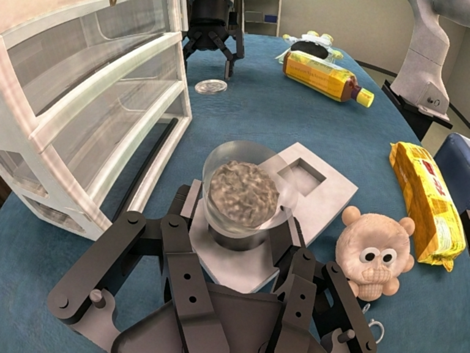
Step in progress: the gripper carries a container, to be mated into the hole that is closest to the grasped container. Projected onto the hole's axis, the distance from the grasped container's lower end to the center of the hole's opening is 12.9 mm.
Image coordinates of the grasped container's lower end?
(234, 207)
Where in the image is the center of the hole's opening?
(239, 220)
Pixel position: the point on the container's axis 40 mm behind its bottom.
(253, 179)
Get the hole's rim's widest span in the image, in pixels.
65 px
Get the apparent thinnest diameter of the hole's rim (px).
57 px
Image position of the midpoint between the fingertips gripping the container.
(239, 207)
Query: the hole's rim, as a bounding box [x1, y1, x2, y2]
[207, 194, 272, 251]
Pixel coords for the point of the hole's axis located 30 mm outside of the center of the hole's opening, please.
(240, 198)
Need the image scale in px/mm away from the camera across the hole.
1.1
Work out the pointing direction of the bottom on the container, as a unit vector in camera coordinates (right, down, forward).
[-0.28, 0.52, 0.80]
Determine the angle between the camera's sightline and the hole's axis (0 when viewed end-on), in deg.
29.2 deg
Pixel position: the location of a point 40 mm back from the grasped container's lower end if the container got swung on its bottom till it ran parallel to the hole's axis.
(235, 170)
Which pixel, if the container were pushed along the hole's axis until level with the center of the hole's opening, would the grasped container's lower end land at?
(234, 216)
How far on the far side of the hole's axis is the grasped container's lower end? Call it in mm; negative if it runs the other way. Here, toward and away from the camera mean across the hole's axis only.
4
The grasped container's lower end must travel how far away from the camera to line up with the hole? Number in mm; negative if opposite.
-4
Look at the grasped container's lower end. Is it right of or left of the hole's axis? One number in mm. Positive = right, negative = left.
-4
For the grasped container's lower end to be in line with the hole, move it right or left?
Right
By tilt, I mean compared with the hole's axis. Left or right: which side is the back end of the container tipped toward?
Right
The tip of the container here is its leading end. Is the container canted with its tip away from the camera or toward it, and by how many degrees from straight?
Tip away from the camera, 7.5°
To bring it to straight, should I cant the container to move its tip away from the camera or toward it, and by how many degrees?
Tip toward the camera, 7.5°
